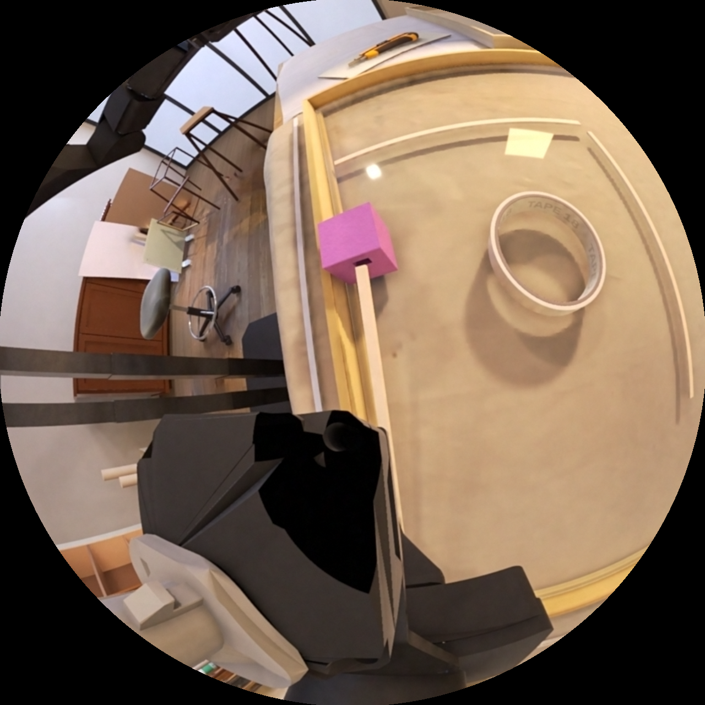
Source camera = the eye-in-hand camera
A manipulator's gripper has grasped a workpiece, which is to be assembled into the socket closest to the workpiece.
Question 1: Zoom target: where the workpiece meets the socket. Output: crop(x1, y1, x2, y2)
crop(300, 220, 420, 340)
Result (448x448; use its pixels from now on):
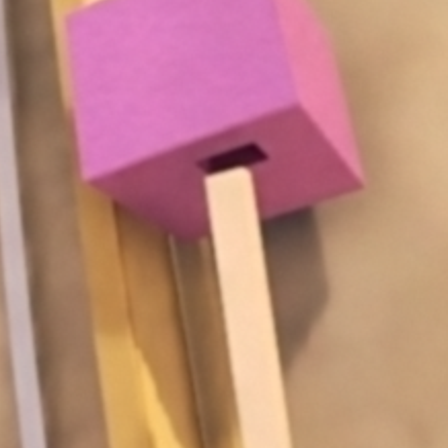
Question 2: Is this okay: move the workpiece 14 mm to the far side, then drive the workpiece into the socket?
No. Tilt the workpiece's back end 6.7 degrees to the near side, pivoting on its leading end. Then make that move, and slide it straight in.
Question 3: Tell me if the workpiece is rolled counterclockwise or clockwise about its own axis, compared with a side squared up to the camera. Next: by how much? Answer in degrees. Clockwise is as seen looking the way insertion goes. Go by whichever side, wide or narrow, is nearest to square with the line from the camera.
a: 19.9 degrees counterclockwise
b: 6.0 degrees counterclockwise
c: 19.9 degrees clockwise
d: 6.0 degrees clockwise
a
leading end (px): (227, 175)
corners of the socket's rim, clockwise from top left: (192, 162), (254, 141), (271, 158), (212, 178)
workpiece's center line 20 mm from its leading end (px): (252, 308)
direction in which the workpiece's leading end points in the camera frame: [-0.17, -0.99, 0.01]
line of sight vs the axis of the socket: 62.7 degrees
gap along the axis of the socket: 10 mm
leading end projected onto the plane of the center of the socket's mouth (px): (216, 119)
